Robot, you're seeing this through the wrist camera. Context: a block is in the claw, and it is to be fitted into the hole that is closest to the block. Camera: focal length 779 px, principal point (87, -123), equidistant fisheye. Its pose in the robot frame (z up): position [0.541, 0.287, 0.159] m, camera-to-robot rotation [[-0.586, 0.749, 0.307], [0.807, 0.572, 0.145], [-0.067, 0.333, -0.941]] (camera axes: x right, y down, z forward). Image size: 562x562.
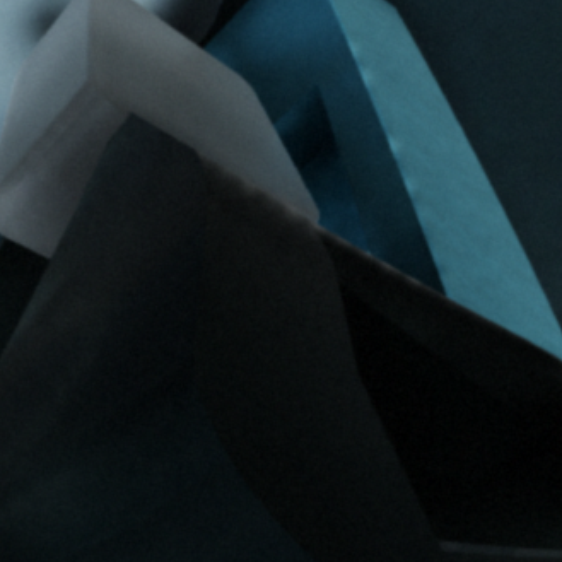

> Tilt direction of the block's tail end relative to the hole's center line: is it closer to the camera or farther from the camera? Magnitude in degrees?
closer, 2.1°

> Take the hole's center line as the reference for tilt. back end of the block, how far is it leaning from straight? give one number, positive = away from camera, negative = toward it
-2.1°

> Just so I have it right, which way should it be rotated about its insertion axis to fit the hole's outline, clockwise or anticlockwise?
Clockwise

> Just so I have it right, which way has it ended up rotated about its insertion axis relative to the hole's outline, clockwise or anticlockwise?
Anticlockwise

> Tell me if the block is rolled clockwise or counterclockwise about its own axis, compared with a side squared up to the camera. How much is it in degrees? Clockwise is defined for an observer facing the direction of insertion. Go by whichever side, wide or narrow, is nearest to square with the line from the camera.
clockwise, 22.5°

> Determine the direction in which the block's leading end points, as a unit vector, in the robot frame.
[0.02, 1.00, -0.03]

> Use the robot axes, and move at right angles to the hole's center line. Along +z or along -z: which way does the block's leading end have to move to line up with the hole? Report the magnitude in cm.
-z, 0.3 cm

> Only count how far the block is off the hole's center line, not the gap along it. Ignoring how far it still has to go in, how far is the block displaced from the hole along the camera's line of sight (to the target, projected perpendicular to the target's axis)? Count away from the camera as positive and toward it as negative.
-2 mm

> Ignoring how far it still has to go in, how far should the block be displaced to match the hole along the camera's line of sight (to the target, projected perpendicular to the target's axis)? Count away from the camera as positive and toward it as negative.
+2 mm

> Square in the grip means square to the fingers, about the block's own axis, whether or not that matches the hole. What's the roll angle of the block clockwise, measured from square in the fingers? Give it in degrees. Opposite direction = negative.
-8.6
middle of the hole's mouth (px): (288, 211)
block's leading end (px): (236, 195)
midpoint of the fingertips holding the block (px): (104, 168)
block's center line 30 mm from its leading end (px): (75, 99)
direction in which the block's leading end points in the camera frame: [0.80, 0.58, 0.18]
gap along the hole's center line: 1.1 cm
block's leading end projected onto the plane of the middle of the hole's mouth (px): (288, 224)
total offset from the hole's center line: 0.3 cm
